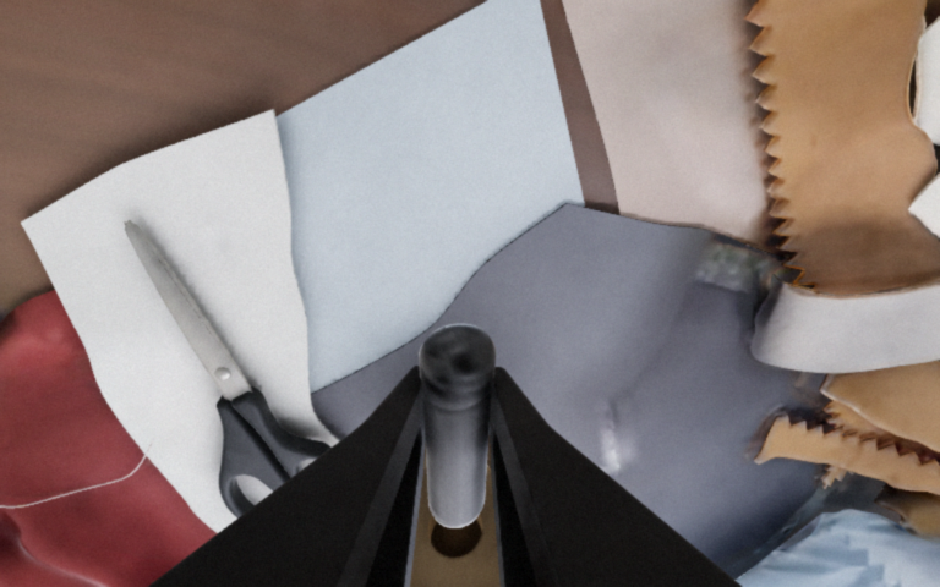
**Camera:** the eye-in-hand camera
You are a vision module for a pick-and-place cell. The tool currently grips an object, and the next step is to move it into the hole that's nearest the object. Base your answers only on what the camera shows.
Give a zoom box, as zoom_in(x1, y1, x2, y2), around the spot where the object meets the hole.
zoom_in(340, 247, 680, 587)
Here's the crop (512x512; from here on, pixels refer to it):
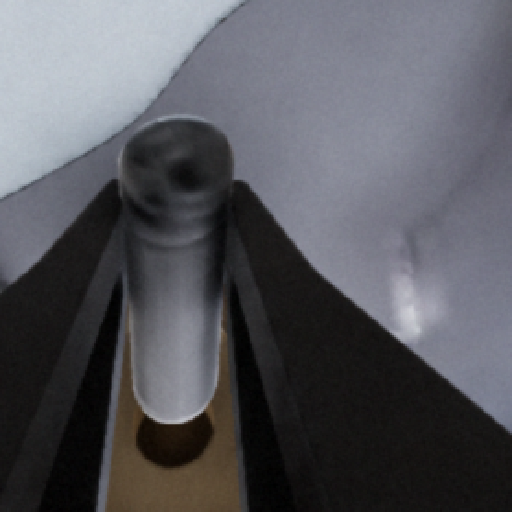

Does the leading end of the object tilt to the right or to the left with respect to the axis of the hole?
Left

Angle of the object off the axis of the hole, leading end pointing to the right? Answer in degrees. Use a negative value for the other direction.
-3.4

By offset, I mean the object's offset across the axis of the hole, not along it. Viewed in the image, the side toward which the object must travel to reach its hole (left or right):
Left

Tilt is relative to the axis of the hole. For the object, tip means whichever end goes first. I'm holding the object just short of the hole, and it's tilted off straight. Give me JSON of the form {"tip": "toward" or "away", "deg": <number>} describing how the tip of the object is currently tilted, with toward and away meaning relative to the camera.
{"tip": "toward", "deg": 16.0}

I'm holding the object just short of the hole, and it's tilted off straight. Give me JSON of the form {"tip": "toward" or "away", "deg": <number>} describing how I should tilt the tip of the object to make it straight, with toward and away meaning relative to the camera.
{"tip": "away", "deg": 16.0}

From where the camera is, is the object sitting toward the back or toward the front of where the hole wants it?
front

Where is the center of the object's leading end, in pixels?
x=173, y=392

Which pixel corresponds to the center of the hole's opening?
x=173, y=421

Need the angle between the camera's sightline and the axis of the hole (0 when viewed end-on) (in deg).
15.7°

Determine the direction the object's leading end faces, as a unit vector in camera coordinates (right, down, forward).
[-0.01, 0.86, 0.51]

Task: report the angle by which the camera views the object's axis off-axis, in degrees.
33.8°

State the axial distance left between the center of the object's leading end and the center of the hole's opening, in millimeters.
32.0 mm

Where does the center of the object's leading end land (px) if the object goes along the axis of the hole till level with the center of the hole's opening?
x=178, y=439

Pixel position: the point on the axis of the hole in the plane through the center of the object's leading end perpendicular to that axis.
x=167, y=372
